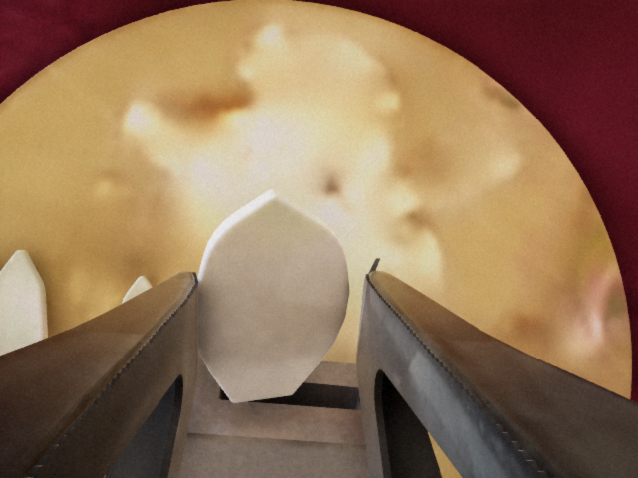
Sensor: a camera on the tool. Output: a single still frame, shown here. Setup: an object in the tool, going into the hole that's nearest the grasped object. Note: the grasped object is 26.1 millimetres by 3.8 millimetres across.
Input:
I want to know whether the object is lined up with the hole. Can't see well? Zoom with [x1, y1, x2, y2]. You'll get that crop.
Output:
[30, 88, 420, 478]
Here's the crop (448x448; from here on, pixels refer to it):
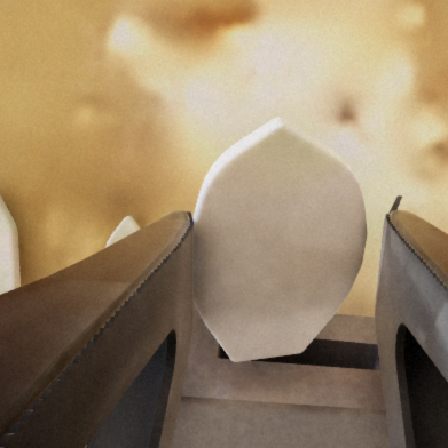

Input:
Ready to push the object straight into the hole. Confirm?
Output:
No. Turn the object 10° clockwise, as seen from its tail end. Shift the object 6 mm right and 6 mm away from the camera. Then push it straight in.

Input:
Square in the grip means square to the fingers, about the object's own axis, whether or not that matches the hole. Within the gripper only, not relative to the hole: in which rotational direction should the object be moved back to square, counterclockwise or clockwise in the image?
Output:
Clockwise

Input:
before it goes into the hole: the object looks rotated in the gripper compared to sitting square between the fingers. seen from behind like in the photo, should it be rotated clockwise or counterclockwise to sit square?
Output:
clockwise

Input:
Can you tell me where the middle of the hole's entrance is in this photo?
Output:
[300, 350]

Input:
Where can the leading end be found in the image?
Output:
[264, 354]

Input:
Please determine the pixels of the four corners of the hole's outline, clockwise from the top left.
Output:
[219, 330], [380, 343], [384, 370], [214, 357]

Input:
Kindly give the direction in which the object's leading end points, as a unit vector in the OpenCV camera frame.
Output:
[-0.13, 0.88, 0.46]

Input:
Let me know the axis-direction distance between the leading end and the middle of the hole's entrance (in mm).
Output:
4 mm

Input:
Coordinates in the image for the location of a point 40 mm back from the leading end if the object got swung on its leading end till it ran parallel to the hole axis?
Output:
[290, 132]

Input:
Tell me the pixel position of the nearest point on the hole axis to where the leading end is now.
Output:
[303, 333]

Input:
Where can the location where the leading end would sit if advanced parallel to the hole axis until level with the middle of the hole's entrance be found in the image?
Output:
[262, 371]
